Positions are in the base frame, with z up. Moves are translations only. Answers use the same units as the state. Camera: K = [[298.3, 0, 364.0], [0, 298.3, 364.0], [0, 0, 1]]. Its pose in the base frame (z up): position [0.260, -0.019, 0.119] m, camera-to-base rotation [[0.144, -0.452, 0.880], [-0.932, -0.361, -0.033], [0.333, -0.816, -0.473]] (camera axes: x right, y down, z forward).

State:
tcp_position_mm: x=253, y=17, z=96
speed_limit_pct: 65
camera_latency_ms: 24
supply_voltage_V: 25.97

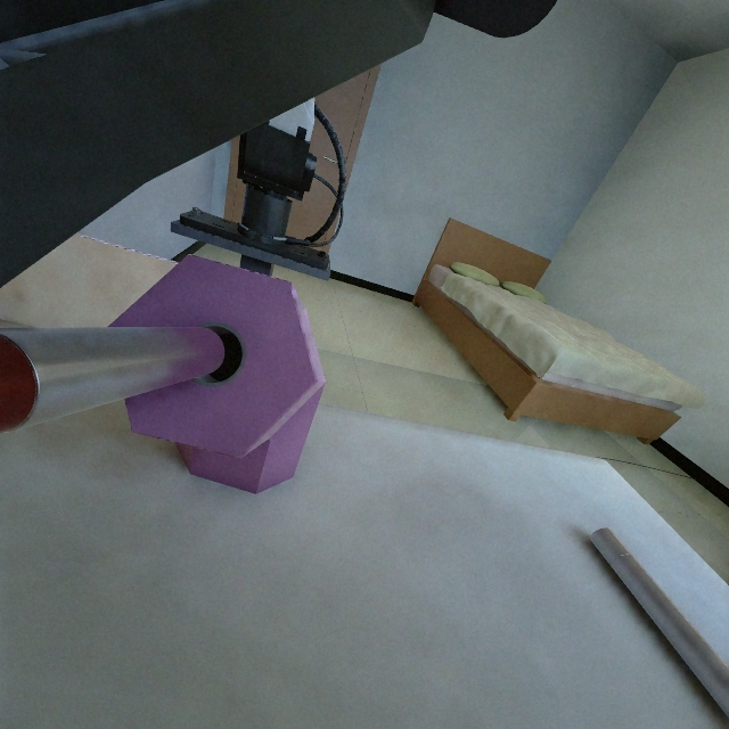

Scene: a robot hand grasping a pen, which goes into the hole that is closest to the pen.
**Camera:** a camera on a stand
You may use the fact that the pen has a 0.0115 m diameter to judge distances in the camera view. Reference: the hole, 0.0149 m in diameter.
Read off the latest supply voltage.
25.97 V
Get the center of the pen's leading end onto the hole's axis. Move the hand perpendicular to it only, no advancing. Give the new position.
x=253, y=17, z=96
